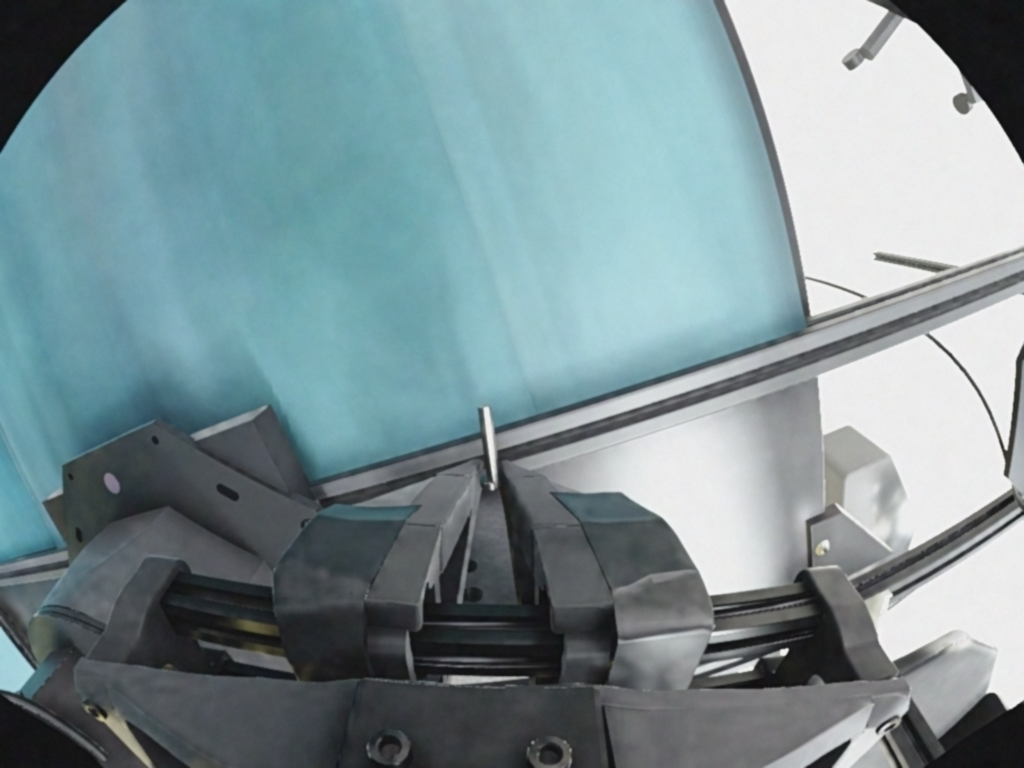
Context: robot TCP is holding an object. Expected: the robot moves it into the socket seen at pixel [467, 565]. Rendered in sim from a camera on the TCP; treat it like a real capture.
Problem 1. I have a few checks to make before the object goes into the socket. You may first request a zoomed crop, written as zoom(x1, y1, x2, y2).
zoom(370, 410, 610, 650)
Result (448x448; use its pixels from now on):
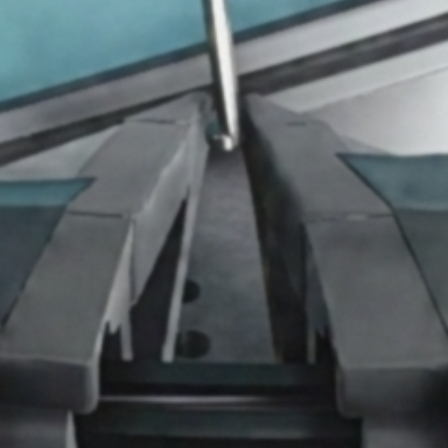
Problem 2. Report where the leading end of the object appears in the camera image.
(225, 141)
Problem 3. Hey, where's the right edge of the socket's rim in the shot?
(201, 291)
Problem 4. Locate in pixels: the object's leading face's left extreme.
(206, 143)
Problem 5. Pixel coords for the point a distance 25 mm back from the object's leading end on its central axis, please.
(207, 9)
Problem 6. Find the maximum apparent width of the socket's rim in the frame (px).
40 px
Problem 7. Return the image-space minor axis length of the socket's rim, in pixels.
25 px
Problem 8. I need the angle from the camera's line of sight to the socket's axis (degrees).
51°
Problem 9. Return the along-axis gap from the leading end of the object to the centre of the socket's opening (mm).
31 mm
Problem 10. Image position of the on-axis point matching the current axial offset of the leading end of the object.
(180, 151)
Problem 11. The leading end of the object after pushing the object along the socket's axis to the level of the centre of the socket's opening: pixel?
(222, 279)
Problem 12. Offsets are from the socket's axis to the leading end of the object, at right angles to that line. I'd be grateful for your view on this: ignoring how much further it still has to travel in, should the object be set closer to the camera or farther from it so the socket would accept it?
closer
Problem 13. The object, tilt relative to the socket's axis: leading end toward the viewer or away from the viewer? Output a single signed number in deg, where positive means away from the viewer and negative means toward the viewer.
1
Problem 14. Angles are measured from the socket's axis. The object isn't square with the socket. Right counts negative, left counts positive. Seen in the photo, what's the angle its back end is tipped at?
8°
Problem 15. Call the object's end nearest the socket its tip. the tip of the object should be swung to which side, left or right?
left
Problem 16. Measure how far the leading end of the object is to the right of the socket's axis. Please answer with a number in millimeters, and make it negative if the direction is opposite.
8
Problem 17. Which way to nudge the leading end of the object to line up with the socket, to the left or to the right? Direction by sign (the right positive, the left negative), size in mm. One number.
-8
